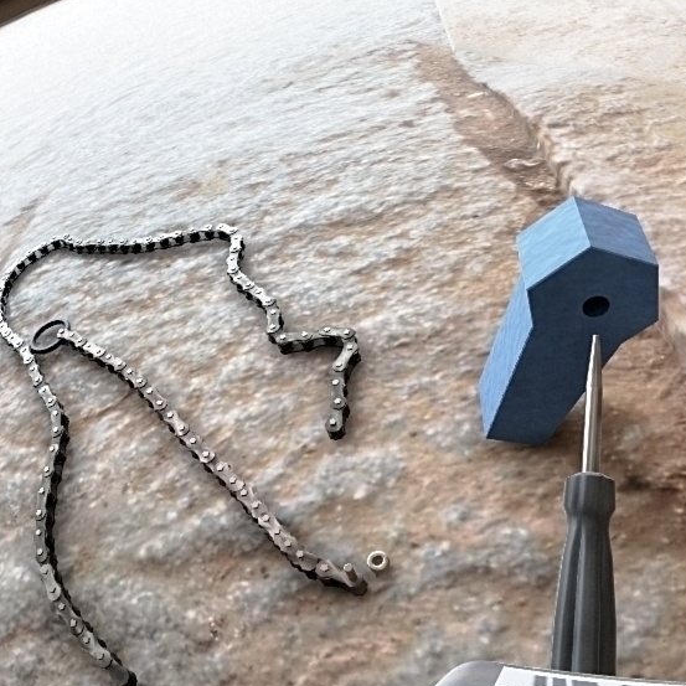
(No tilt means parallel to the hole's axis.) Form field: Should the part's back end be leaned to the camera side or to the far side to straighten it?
The back end should be leaned 15.0° to the camera side.
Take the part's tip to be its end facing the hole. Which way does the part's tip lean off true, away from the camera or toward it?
Toward
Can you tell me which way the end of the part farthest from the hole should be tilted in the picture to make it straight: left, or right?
Right
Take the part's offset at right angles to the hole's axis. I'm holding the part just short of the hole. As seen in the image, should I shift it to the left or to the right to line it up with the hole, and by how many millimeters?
To the right, 3.0 mm
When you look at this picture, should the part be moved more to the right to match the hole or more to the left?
right
